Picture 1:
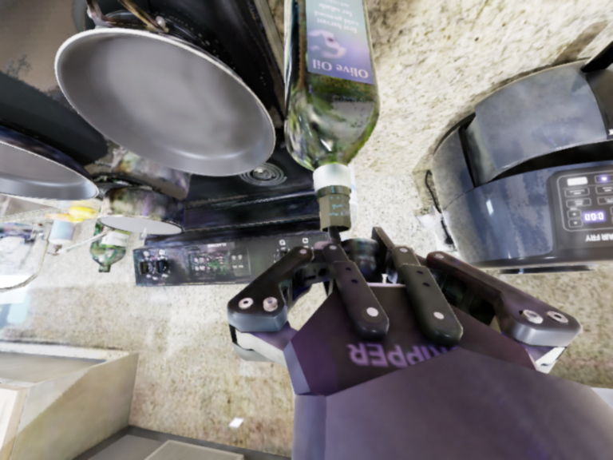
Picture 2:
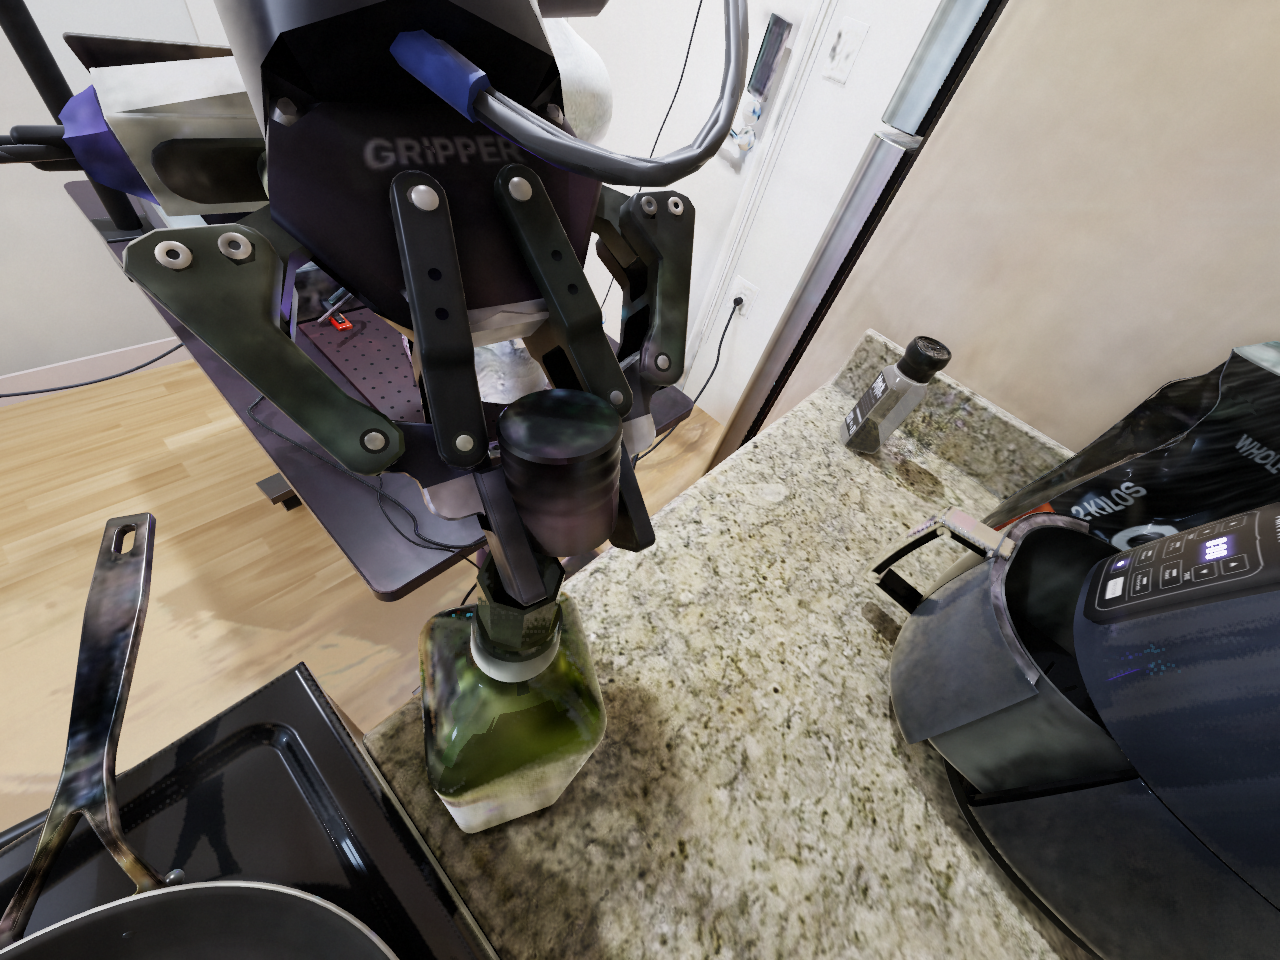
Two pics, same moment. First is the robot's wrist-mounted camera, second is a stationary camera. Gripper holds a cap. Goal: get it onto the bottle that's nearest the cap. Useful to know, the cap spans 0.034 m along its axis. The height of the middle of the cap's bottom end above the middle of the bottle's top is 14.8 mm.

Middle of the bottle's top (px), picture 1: (335, 229)
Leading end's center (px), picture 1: (357, 245)
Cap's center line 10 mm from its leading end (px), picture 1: (358, 258)
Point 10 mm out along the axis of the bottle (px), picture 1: (336, 241)
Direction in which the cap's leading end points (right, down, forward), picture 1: [0.04, -0.90, 0.43]
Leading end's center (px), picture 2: (564, 515)
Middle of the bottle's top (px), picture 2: (522, 574)
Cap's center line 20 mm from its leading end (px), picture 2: (562, 464)
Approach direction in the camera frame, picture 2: [-0.22, 0.63, 0.75]
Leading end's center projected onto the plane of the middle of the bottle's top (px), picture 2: (560, 542)
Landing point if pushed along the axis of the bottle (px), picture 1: (355, 227)
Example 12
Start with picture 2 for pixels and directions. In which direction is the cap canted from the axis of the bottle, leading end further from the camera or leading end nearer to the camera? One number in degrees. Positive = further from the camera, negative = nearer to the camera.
-7
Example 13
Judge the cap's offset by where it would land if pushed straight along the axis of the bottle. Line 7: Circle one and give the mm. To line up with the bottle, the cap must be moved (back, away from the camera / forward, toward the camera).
Forward, toward the camera, 12.6 mm
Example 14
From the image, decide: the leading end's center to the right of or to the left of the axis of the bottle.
Right
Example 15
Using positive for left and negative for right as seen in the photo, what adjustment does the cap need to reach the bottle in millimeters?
+10.0 mm
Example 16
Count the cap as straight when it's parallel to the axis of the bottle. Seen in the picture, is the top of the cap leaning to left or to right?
left
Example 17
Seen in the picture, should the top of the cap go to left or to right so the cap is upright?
right
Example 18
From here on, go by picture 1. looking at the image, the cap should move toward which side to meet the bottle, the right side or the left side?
the left side
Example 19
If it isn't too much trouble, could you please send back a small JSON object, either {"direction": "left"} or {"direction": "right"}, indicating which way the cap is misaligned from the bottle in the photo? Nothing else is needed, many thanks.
{"direction": "right"}
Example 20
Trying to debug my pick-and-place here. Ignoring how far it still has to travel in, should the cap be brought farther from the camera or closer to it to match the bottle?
Farther
